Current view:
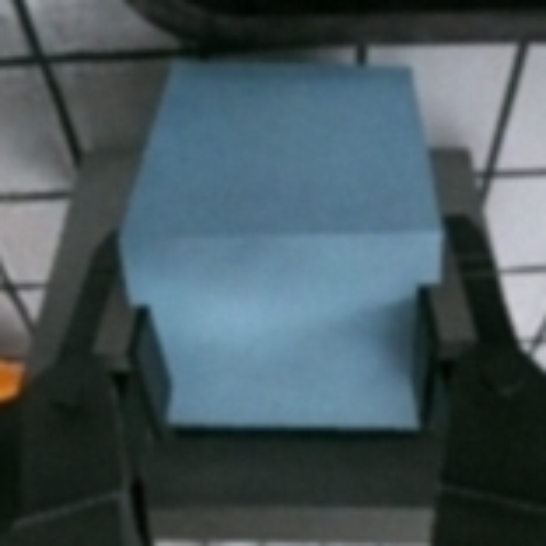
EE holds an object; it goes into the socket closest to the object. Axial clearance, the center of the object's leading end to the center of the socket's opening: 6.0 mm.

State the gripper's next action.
Swing the object's back end 2° right and 8° closer to the camera, pivoting on its leading end. Shift the object 2.7 mm farther from the camera. Then guide it straight in.

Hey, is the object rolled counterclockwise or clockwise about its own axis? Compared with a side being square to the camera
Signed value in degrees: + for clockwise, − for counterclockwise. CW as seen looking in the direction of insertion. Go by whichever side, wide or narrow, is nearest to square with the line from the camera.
4
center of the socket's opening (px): [293, 323]
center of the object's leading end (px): [293, 319]
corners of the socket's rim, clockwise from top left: [188, 230], [400, 231], [427, 441], [162, 437]
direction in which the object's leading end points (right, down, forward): [0.06, 0.76, 0.65]
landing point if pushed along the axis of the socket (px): [292, 334]
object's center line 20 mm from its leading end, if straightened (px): [293, 262]
